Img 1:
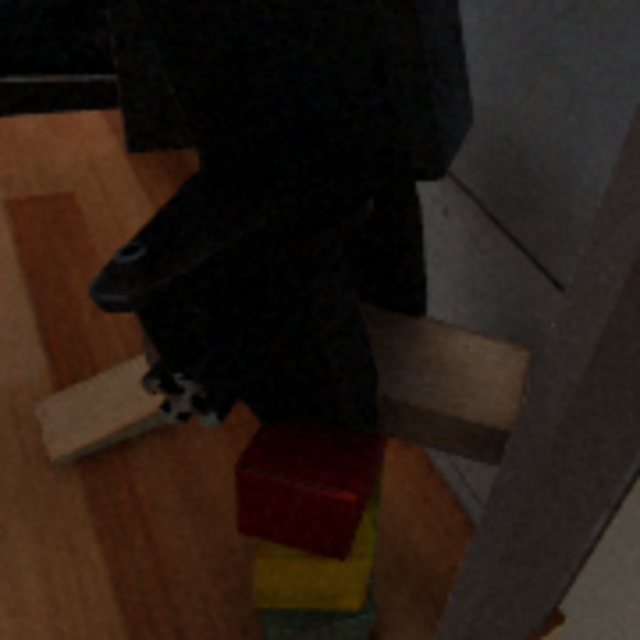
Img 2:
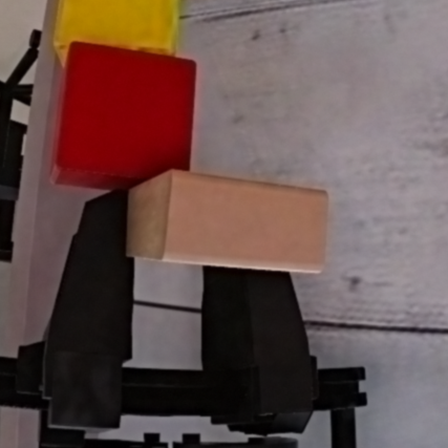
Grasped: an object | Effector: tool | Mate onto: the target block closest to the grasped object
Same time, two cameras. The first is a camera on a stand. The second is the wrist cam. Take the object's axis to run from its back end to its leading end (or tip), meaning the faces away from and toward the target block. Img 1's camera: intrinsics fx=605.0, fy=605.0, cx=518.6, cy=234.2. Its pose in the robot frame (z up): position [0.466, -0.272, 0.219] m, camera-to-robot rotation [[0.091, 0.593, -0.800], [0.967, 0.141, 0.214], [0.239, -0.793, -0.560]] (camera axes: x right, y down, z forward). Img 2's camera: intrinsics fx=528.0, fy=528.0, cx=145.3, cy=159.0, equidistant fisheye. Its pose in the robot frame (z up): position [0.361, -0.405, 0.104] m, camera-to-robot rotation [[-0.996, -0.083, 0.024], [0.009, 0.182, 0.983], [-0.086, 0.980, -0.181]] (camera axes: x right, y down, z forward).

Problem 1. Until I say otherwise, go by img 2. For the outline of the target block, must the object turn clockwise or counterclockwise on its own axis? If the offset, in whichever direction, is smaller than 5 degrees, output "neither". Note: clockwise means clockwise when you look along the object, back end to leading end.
neither
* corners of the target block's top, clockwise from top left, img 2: x=53, y=167, x=190, y=184, x=158, y=196, x=48, y=183
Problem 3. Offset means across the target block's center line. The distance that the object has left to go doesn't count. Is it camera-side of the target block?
No.
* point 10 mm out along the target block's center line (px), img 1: x=323, y=404
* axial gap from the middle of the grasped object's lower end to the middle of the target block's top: 2 mm
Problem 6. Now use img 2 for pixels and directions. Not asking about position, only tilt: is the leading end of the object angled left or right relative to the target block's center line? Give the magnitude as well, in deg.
right, 1 degree
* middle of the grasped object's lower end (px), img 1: x=347, y=375
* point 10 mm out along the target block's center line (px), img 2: x=108, y=225
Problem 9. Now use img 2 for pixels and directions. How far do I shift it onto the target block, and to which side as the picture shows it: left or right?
16 mm to the left
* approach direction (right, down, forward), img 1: [-0.24, 0.79, 0.56]
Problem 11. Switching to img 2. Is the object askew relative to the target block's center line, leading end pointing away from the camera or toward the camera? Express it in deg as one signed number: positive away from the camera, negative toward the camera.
0
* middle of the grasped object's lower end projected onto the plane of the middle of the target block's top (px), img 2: x=178, y=191
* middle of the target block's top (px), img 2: x=112, y=184
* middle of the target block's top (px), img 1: x=321, y=430
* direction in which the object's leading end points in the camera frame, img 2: [0.10, -0.98, 0.18]
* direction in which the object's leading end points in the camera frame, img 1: [-0.24, 0.78, 0.57]
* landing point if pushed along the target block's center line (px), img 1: x=347, y=380
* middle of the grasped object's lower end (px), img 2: x=177, y=200
